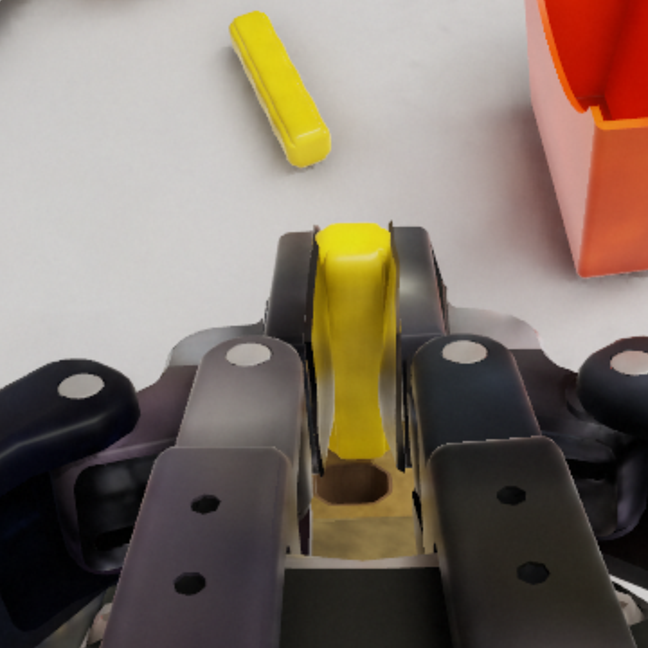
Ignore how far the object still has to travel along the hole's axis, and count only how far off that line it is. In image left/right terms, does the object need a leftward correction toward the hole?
Yes
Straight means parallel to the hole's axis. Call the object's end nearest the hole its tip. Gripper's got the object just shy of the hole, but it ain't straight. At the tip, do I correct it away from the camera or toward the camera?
Toward
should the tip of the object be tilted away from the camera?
no
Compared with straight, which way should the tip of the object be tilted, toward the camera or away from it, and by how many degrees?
Toward the camera, 18°
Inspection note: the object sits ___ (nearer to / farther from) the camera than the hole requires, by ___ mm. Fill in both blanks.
Farther from, 9 mm
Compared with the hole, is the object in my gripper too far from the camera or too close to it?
It's too far from the camera.
